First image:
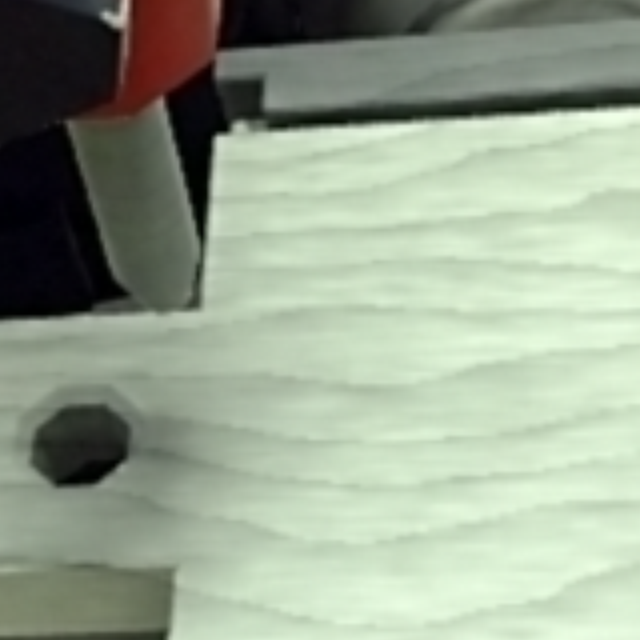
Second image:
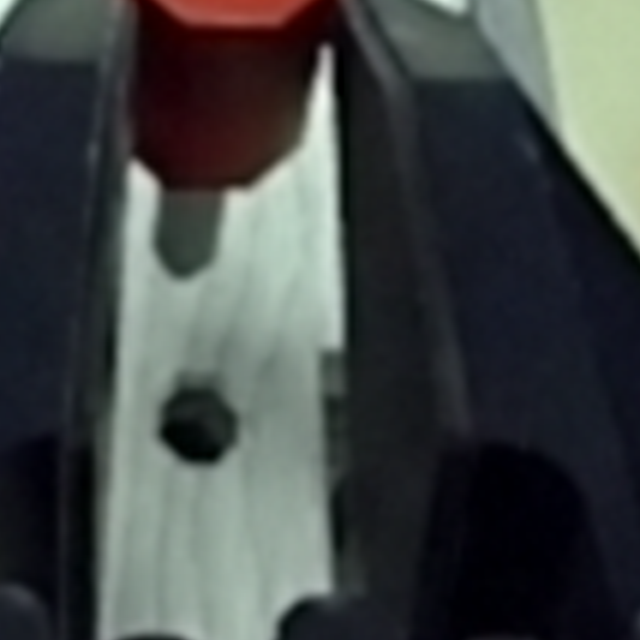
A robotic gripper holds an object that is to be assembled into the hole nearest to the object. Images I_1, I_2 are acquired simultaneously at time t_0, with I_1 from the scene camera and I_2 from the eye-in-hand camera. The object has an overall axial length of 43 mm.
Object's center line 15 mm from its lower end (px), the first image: (121,135)
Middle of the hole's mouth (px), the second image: (199,419)
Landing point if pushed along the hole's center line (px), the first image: (198,394)
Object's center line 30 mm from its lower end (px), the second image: (211,54)
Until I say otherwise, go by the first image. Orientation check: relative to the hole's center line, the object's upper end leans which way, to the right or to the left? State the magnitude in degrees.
Right, 2°
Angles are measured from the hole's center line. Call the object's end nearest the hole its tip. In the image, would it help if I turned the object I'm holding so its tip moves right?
Yes
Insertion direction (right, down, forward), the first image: [0.12, 0.51, 0.85]
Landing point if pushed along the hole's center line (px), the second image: (165,327)
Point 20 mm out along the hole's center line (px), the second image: (237,308)
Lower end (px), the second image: (181,268)
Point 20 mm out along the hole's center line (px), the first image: (1,254)
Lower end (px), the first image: (166,299)
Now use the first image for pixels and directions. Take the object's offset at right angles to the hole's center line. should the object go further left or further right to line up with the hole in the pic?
further left
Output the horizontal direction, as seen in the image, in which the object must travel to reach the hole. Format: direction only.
left
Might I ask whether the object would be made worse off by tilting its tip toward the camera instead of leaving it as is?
Yes
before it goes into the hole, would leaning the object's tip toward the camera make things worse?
yes
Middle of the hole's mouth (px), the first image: (77,436)
